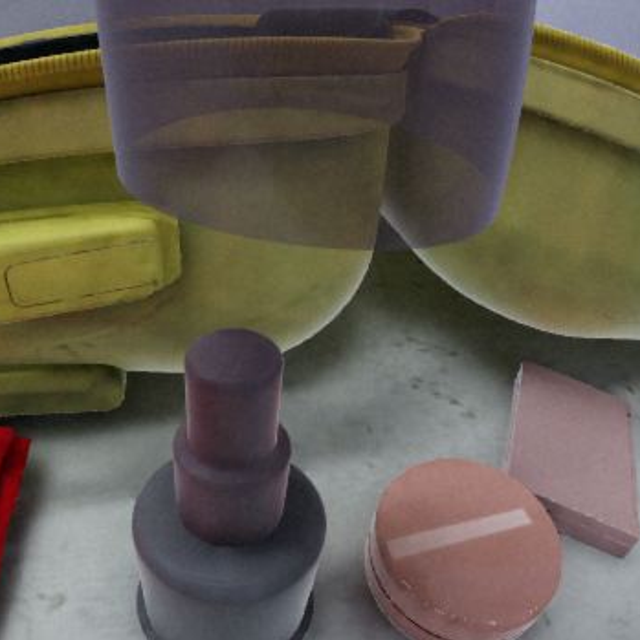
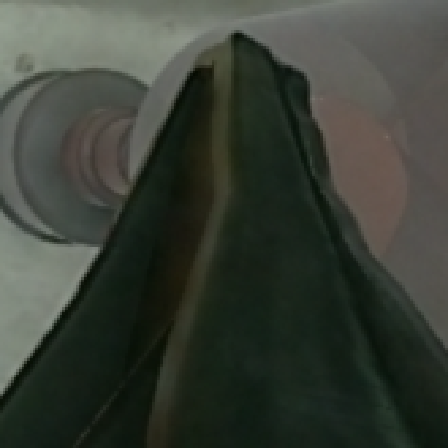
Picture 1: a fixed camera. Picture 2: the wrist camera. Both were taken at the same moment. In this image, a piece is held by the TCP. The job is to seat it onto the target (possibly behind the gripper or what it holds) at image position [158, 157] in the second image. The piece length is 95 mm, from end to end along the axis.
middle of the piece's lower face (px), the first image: (310, 157)
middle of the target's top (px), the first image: (234, 351)
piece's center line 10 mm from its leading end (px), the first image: (312, 85)
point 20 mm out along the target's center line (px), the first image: (233, 235)
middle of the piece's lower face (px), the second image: (278, 167)
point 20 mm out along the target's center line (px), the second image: (195, 156)
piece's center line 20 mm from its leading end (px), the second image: (335, 176)
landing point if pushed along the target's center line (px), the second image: (209, 167)
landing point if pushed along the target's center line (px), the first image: (297, 349)
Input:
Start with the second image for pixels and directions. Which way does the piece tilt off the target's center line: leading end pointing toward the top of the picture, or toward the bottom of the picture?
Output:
up
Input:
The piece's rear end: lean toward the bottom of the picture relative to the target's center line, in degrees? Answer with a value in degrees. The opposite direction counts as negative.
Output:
4
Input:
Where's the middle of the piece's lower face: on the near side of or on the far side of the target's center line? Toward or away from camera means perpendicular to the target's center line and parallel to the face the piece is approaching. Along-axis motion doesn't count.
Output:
far side
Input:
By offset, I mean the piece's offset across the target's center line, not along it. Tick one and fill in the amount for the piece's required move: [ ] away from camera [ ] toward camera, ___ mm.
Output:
Toward camera, 10.1 mm
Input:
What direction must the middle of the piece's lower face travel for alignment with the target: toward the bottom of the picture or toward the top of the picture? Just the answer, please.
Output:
up
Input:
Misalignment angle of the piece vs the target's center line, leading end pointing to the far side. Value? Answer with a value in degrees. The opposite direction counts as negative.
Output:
1
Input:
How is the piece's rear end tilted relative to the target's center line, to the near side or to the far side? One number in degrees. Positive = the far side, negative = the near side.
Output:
-1
